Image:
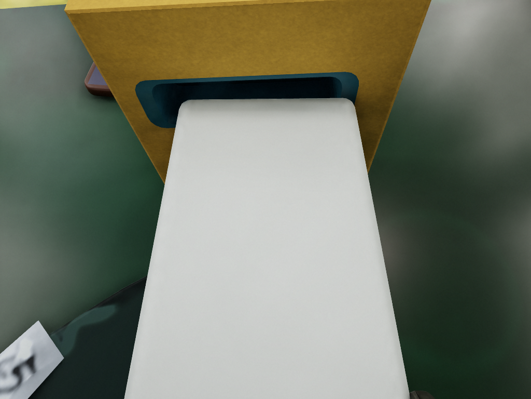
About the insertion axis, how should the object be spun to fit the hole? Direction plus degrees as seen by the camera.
CCW 2.0°
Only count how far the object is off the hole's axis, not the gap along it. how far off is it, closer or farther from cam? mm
farther, 3 mm
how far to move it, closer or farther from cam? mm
closer, 3 mm
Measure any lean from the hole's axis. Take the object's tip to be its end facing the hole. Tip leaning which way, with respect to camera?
Away from the camera.
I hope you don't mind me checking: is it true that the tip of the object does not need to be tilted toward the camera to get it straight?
No
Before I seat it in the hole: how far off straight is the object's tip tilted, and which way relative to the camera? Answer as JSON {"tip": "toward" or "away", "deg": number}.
{"tip": "away", "deg": 5.1}
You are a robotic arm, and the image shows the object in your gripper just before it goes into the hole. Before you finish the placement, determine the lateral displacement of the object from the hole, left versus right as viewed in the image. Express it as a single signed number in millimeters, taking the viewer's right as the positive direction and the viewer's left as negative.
+8 mm
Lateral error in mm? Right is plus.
8 mm
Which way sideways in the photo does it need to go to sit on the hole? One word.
left
